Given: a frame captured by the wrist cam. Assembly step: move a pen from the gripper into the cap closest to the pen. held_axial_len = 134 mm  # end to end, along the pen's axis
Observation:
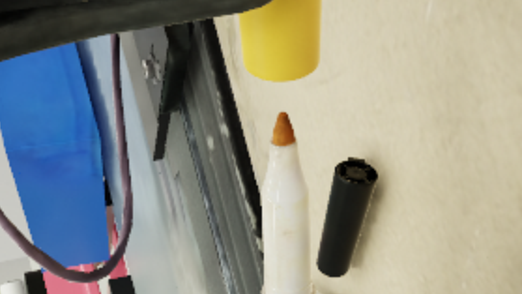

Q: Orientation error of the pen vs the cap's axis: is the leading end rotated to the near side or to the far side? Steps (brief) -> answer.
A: Leading end at [283, 112]
30 mm back along its center line: [288, 273]
If it were straight, that would be at [288, 255]
The difference has a component of 19.6 px to the near side
At about 4.03 px/mm, that's 19.6 / 4.03 = 4.9 mm
Its tail end leans asin(4.9 / 30) = 9° that way, so its leading end points to the far side
So: far side
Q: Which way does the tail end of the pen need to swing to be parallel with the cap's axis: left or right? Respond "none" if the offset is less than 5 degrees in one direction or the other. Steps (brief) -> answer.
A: Leading end at [283, 112]
30 mm back along its center line: [288, 273]
If it were straight, that would be at [288, 255]
The difference has a component of 1.4 px left
At about 5.56 px/mm, that's 1.4 / 5.56 = 0.3 mm
Its tail end leans asin(0.3 / 30) = 1° that way, so its leading end points right
So: none
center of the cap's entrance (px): [281, 60]
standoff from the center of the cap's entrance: 8.3 mm
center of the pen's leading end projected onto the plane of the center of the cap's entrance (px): [280, 61]
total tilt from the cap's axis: 9 degrees
